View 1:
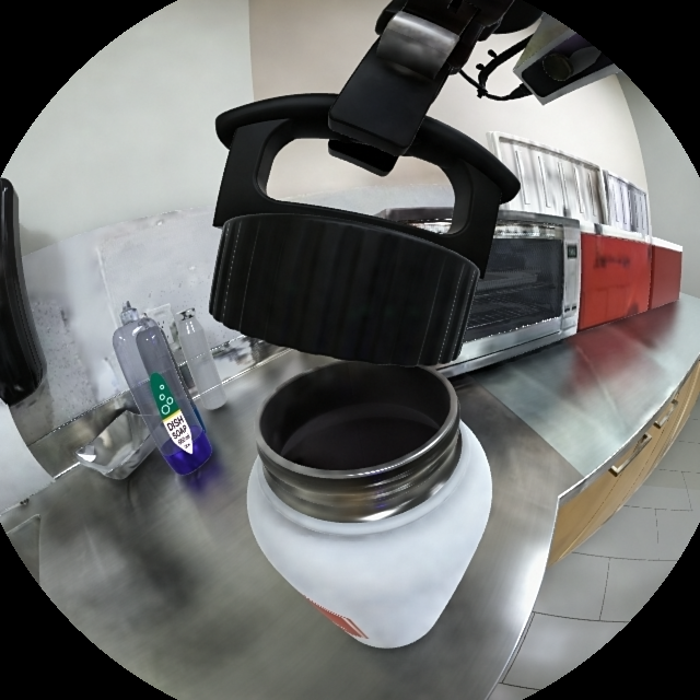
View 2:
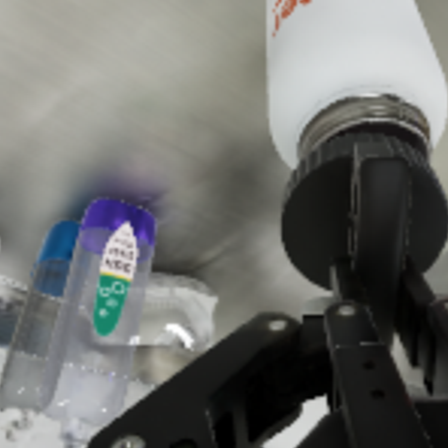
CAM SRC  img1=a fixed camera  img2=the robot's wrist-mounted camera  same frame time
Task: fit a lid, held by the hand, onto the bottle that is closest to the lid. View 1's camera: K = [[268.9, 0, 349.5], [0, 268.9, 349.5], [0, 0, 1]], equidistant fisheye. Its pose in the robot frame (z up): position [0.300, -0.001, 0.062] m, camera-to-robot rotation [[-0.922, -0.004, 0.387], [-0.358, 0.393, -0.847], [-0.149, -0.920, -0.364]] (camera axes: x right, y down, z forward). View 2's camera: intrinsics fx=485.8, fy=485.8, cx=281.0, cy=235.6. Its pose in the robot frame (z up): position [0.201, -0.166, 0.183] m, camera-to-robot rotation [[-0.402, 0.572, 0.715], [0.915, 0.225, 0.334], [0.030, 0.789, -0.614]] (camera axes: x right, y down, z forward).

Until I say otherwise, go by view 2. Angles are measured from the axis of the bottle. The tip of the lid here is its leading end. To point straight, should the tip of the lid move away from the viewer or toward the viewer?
toward

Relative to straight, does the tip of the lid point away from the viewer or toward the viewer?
away

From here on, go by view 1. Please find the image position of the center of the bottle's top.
[352, 397]

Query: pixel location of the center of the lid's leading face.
[335, 321]

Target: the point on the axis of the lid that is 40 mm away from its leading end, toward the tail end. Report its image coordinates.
[364, 182]

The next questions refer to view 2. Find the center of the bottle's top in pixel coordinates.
[367, 170]

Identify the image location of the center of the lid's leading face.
[360, 207]

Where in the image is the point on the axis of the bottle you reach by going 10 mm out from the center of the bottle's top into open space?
[370, 185]

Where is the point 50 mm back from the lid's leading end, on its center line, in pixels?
[372, 275]

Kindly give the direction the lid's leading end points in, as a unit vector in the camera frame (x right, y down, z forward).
[0.05, -0.53, 0.85]

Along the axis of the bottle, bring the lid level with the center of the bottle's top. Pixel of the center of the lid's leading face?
[354, 172]

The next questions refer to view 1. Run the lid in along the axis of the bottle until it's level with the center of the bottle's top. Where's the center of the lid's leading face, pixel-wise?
[347, 388]
